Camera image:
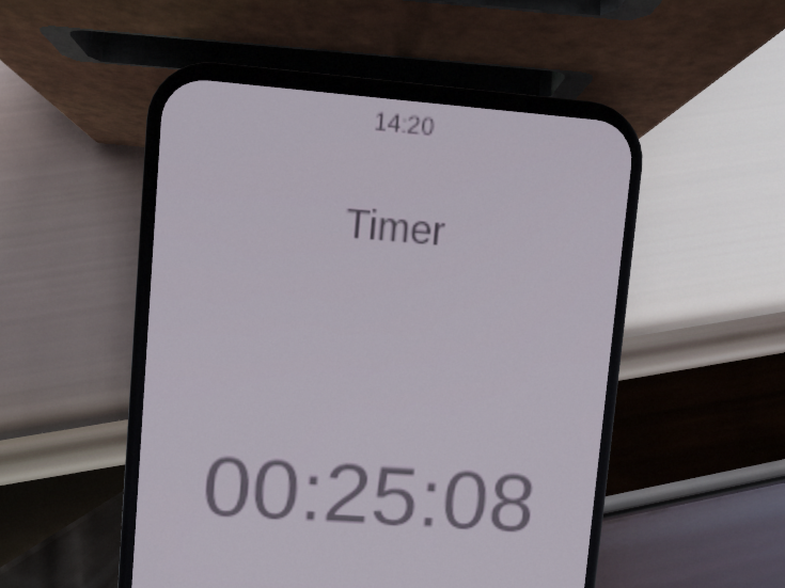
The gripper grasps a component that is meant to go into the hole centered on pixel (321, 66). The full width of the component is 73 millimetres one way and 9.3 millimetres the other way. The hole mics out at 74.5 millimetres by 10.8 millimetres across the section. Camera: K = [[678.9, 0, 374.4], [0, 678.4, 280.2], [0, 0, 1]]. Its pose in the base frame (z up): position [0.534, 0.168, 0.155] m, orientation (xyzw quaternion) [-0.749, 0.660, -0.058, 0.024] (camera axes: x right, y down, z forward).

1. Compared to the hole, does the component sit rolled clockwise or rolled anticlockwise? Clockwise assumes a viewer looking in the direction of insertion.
Clockwise
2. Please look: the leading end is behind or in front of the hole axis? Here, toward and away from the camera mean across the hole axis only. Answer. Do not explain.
In front
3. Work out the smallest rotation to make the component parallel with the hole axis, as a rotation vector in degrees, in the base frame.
[-1, 11, 0]
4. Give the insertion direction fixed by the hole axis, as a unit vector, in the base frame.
[1.00, 0.05, 0.00]
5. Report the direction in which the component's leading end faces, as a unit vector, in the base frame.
[0.98, 0.04, 0.19]
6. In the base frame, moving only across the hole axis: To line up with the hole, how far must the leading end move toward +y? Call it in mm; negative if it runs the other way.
+12.8
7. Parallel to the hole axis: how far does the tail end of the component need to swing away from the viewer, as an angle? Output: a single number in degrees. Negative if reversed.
-11
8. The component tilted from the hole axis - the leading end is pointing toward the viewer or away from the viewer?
Toward
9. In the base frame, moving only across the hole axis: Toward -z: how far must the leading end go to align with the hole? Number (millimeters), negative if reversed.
+4.1
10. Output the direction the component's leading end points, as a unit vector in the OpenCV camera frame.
[0.09, -0.99, -0.07]
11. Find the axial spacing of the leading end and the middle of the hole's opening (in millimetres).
3.7 mm
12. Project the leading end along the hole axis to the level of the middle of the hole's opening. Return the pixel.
(405, 62)
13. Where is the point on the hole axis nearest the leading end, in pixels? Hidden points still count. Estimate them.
(319, 89)
